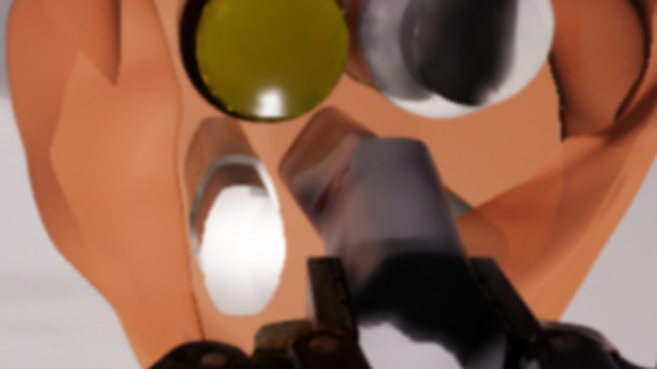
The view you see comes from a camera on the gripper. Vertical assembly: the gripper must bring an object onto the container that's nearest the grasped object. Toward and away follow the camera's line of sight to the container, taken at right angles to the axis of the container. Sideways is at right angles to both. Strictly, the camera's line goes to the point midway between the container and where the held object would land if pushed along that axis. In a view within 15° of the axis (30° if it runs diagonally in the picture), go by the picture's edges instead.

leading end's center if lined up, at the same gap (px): (254, 293)
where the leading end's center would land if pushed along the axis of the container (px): (354, 186)
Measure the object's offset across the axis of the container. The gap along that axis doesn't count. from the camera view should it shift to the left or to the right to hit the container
to the left
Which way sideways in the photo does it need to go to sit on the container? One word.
left
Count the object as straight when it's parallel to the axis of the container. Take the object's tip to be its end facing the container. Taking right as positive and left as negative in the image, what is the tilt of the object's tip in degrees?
12.6°
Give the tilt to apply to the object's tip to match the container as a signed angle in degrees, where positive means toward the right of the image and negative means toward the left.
-12.6°
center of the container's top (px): (243, 252)
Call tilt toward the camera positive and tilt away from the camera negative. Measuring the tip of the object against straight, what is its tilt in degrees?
+12.2°
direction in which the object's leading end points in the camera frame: [0.04, -0.61, 0.80]
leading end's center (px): (381, 218)
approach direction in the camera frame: [-0.06, -0.35, 0.93]
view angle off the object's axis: 35.2°
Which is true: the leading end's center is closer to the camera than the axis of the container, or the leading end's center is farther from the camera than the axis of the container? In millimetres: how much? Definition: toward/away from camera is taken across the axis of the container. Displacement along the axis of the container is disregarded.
closer, 2.6 mm
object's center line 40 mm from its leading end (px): (406, 325)
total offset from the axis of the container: 37.4 mm
